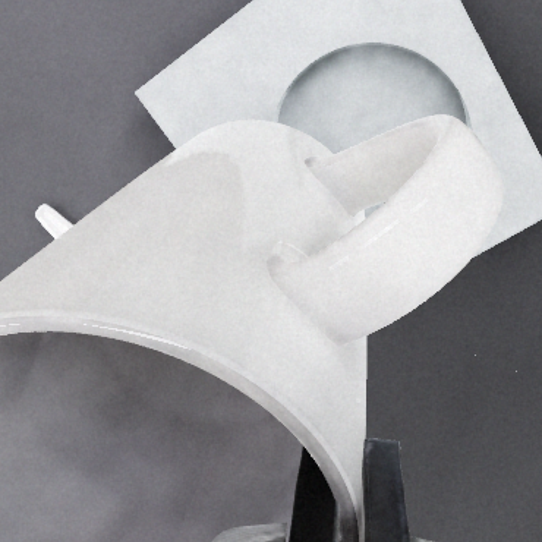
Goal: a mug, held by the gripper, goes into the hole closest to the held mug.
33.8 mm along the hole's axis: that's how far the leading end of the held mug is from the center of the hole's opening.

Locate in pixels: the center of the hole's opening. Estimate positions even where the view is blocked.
[370, 152]
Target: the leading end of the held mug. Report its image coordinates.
[262, 223]
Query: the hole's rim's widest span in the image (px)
207
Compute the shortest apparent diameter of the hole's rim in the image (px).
202
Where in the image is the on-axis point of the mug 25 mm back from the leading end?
[245, 256]
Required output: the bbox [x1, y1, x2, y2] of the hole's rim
[270, 42, 473, 248]
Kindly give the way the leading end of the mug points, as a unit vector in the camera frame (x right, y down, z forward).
[0.13, -0.54, 0.83]
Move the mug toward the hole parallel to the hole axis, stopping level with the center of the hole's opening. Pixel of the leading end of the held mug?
[276, 193]
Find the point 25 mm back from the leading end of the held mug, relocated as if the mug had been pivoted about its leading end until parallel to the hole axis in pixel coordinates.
[249, 250]
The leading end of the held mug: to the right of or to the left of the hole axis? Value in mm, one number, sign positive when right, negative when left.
-28.7
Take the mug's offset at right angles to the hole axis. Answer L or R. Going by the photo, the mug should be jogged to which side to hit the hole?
R
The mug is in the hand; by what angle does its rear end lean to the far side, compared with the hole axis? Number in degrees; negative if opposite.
6
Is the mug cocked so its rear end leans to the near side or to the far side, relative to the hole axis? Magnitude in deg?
6 deg to the far side
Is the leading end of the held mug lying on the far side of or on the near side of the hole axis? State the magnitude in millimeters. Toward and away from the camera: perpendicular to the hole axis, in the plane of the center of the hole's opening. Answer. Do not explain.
25.1 mm to the far side
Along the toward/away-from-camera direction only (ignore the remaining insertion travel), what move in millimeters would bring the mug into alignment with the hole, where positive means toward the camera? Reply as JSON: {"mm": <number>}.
{"mm": 25.1}
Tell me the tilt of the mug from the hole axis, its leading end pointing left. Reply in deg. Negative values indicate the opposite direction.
-1
